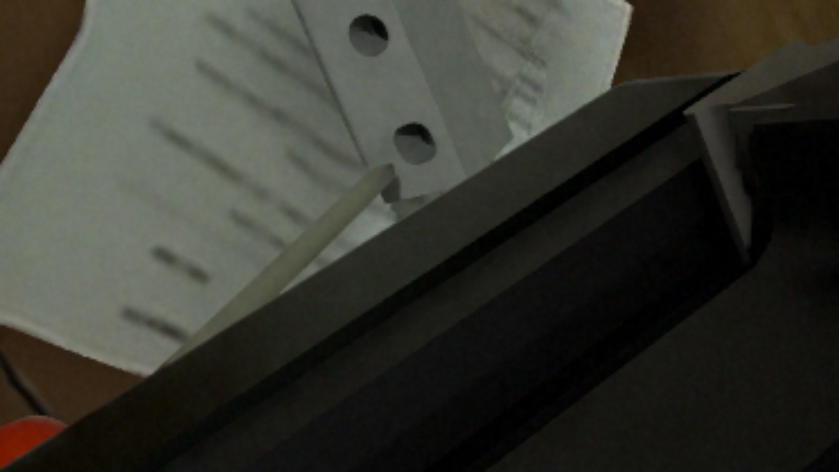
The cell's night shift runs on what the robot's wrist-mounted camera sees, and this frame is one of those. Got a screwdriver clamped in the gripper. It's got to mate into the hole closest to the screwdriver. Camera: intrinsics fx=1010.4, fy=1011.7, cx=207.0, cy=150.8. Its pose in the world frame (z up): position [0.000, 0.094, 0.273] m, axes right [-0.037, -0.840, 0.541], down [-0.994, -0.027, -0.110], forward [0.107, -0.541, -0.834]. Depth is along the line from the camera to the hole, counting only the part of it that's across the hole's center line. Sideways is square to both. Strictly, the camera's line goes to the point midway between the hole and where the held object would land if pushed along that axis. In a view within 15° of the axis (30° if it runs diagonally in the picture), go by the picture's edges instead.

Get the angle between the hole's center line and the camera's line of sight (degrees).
33°
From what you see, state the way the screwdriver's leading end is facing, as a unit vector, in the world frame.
[0.44, -0.85, -0.30]
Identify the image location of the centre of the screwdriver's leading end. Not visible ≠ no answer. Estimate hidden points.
(392, 165)
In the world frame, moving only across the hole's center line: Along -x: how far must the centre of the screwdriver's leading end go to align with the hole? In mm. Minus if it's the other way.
-2
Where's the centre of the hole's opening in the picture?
(414, 144)
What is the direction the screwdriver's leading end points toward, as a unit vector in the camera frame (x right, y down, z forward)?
[0.54, -0.38, 0.75]
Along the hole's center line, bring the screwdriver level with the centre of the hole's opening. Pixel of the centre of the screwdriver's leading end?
(404, 154)
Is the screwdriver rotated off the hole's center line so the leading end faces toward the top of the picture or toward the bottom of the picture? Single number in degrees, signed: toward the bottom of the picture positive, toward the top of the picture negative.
-1
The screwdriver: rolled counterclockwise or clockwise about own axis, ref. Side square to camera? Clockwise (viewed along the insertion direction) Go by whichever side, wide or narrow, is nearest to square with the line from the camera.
clockwise
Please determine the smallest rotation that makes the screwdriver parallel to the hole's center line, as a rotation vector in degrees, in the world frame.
[-2, -1, 0]
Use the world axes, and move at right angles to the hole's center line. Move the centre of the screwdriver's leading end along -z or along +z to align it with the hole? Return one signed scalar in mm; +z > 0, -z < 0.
4
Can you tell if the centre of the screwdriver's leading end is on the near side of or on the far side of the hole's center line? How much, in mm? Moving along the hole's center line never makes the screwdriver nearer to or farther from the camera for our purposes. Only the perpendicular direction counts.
far side, 4 mm
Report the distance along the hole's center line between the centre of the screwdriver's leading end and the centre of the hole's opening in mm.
7 mm
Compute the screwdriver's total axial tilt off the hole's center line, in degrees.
2°
